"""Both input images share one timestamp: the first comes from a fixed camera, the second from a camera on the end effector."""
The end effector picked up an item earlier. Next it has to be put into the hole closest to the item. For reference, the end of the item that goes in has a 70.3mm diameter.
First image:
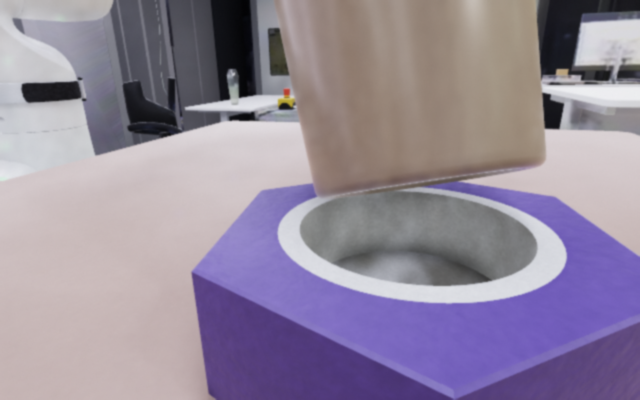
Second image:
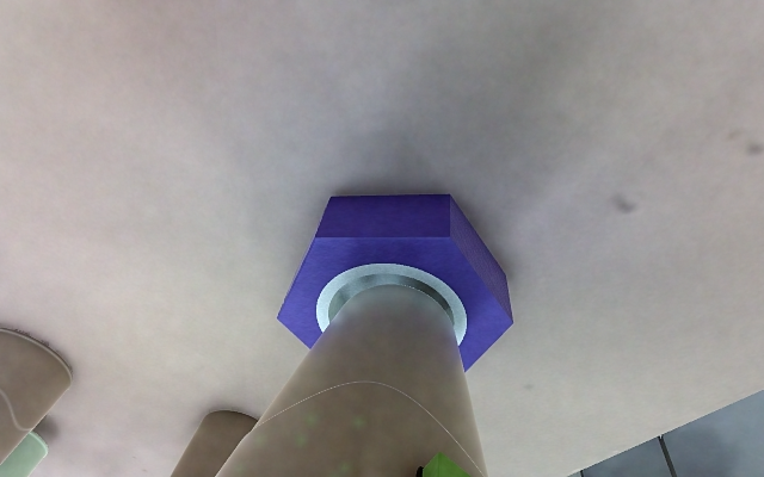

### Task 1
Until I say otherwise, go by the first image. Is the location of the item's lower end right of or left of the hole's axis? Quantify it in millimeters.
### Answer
right, 2.8 mm
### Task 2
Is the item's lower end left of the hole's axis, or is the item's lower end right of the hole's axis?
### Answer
right
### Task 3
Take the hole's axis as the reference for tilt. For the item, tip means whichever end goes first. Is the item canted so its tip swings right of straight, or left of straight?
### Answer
Right
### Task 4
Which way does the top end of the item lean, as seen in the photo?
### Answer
Left
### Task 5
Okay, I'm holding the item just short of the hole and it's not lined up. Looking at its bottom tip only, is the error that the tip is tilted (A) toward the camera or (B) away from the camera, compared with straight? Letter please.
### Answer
A
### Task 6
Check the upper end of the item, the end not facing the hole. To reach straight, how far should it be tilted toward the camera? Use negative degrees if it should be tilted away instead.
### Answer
18°
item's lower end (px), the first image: [423, 184]
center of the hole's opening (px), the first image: [411, 225]
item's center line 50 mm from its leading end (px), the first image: [399, 26]
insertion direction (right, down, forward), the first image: [0.01, 0.94, 0.33]
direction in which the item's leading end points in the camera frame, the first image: [0.14, 0.99, -0.02]
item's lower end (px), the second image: [393, 340]
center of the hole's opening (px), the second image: [390, 321]
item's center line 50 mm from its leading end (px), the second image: [382, 394]
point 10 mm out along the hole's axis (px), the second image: [388, 335]
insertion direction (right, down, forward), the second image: [0.11, -0.59, 0.80]
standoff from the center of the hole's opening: 13.4 mm
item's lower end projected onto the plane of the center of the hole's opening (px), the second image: [395, 322]
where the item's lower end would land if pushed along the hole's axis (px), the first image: [420, 224]
